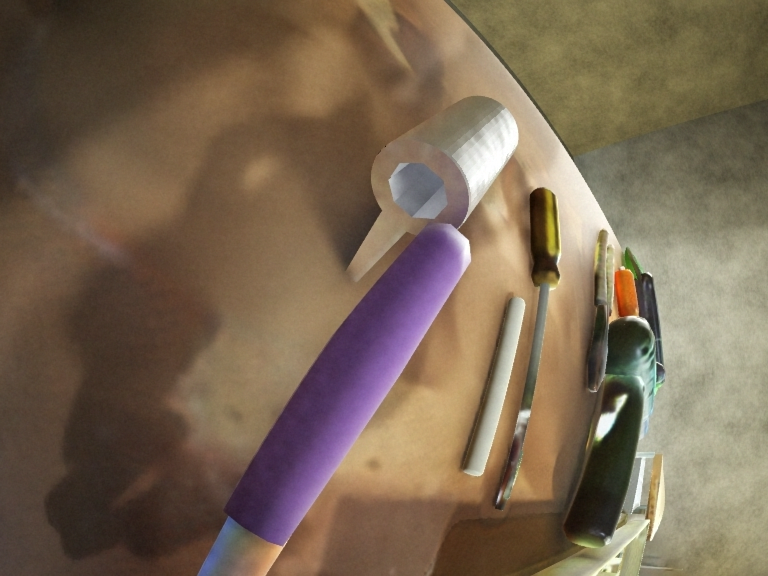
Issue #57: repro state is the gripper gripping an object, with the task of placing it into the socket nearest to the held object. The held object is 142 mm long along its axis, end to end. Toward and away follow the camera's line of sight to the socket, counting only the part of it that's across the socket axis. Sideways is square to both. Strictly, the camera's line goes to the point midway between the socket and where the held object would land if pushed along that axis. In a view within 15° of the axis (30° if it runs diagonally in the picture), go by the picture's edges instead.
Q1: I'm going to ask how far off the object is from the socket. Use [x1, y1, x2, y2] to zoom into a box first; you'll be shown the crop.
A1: [290, 110, 630, 450]
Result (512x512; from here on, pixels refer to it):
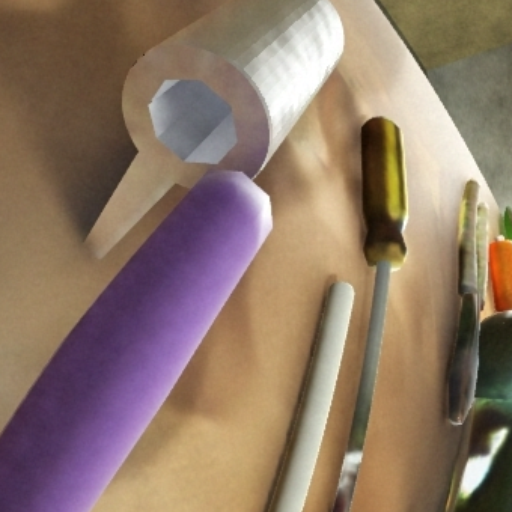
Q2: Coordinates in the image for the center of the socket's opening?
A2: (191, 122)
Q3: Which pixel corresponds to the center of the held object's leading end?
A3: (231, 206)
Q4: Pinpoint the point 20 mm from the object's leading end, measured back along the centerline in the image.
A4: (164, 298)
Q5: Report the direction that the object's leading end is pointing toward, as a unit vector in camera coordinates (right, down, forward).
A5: [0.50, -0.61, 0.61]
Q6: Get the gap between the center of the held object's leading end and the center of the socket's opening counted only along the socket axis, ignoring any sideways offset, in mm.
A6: 6
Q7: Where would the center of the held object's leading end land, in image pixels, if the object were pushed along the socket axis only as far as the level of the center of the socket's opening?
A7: (247, 186)
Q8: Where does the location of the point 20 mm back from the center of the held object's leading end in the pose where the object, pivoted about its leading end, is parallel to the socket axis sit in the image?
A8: (163, 298)
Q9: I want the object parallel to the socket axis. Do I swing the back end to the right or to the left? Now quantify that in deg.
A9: 0.3° left
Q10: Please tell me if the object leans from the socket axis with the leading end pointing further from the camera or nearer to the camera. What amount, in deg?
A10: 0.4° further
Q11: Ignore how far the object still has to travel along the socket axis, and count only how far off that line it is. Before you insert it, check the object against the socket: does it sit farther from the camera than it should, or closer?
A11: Farther
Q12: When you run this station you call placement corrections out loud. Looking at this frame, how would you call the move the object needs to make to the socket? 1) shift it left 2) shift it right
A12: 1
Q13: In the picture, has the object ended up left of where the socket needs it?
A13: No
